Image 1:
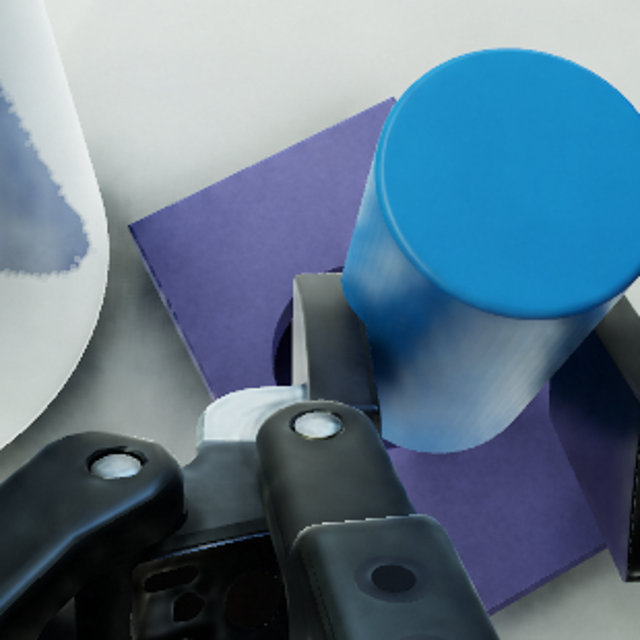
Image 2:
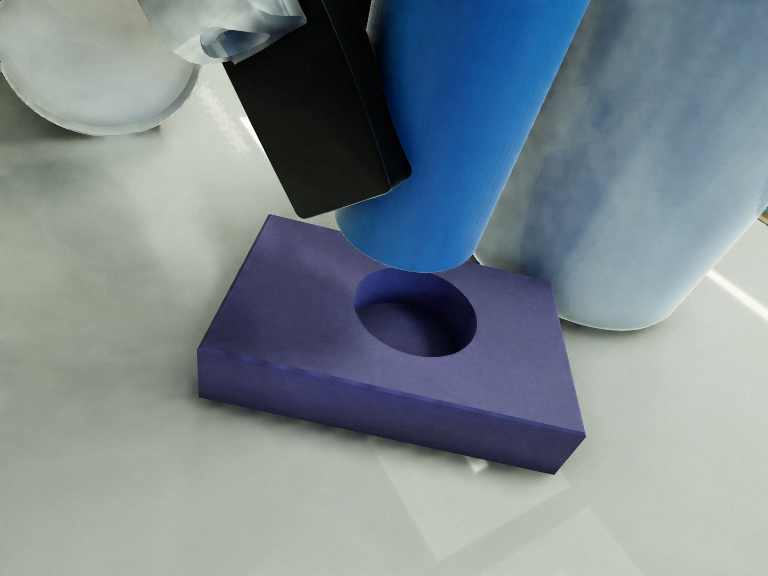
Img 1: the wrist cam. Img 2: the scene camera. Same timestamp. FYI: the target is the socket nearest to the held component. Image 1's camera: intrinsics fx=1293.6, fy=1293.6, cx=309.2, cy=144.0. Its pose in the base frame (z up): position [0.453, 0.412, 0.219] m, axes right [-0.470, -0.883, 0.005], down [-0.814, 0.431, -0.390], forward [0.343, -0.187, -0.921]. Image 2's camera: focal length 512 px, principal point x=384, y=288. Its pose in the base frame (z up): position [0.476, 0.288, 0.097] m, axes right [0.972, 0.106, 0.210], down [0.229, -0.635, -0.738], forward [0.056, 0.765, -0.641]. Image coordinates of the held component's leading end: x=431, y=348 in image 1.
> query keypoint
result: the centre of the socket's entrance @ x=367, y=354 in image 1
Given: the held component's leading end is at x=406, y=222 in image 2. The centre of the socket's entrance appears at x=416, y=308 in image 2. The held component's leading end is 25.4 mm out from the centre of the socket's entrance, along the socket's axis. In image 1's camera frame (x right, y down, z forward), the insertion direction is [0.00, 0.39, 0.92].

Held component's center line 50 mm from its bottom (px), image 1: x=503, y=210
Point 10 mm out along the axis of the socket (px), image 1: x=370, y=338
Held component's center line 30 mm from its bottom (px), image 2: x=451, y=77
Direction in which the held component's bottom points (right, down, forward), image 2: [-0.21, 0.69, 0.70]
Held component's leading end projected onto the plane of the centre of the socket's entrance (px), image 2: x=380, y=312
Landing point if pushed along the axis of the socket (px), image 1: x=416, y=387
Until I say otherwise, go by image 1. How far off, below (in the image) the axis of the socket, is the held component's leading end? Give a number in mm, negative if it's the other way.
+5
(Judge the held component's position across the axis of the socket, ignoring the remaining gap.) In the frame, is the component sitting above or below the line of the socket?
Below
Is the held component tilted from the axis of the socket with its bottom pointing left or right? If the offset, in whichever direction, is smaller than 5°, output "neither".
neither
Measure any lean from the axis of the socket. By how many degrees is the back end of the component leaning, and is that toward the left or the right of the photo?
3°, toward the right.
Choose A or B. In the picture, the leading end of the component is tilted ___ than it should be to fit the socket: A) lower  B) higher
A
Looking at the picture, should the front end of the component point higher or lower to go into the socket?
higher
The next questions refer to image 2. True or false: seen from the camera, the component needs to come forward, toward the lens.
False
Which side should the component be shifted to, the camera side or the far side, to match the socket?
The far side, 5 mm.
